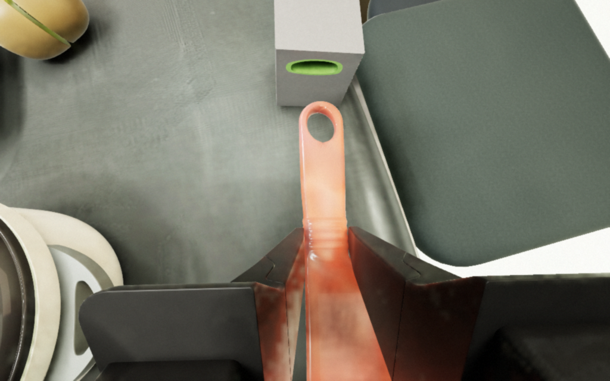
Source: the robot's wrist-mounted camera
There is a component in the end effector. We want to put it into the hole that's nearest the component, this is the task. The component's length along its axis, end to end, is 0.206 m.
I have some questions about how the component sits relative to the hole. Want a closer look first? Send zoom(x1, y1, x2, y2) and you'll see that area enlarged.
zoom(210, 20, 440, 250)
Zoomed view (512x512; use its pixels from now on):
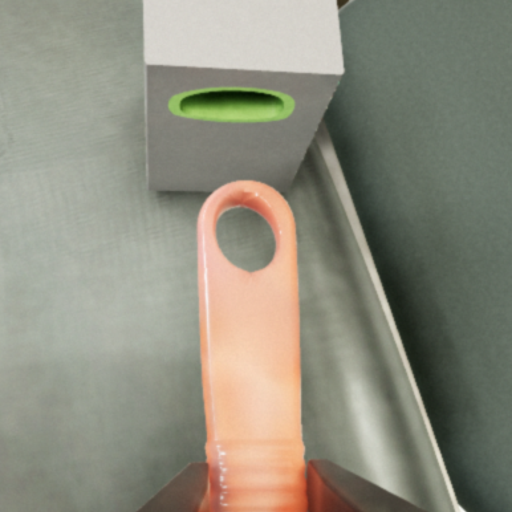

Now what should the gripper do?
Tilt the component's rear end 2° further from the camera, pivoting on its leading end. Shift the component 2 mm to the left and 4 mm nearer to the camera. Then guide it straight in.

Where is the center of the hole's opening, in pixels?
(232, 105)

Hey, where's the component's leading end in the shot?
(244, 185)

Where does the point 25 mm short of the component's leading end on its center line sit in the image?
(251, 278)

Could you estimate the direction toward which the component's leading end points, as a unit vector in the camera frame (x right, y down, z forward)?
[-0.05, -0.97, 0.22]

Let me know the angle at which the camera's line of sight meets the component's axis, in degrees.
56

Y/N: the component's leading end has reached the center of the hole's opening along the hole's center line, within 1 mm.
No

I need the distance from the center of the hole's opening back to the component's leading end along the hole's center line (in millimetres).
20

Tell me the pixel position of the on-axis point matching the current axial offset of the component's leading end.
(236, 177)

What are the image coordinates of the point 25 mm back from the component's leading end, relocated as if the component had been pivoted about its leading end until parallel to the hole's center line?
(250, 280)

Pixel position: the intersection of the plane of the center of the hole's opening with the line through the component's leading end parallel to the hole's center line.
(240, 115)
